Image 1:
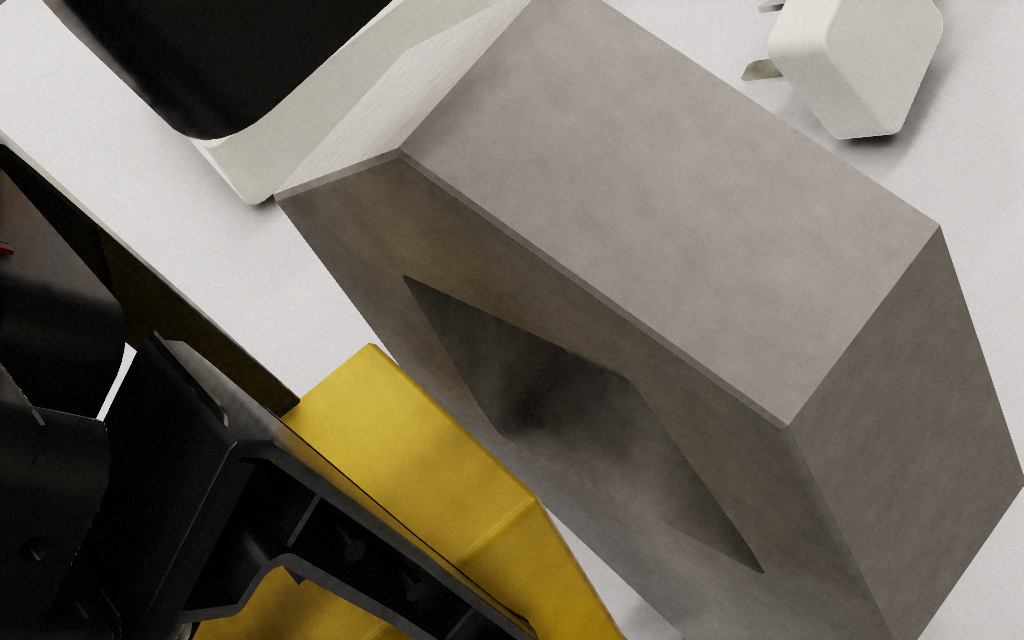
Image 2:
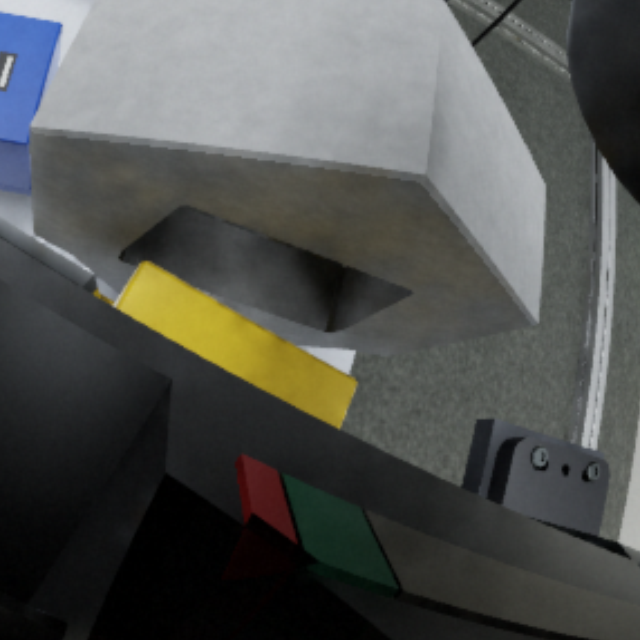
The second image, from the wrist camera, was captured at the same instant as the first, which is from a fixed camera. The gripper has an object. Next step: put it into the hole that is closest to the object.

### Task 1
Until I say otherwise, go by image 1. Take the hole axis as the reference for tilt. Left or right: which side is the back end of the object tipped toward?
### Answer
Left
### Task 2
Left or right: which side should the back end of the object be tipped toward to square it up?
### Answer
Right
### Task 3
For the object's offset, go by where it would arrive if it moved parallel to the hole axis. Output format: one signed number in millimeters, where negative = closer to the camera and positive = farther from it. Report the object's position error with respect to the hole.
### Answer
6
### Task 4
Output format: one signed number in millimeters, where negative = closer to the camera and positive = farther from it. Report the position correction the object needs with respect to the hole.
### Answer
-6
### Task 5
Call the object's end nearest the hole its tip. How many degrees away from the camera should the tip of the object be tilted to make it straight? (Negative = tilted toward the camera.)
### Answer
5°
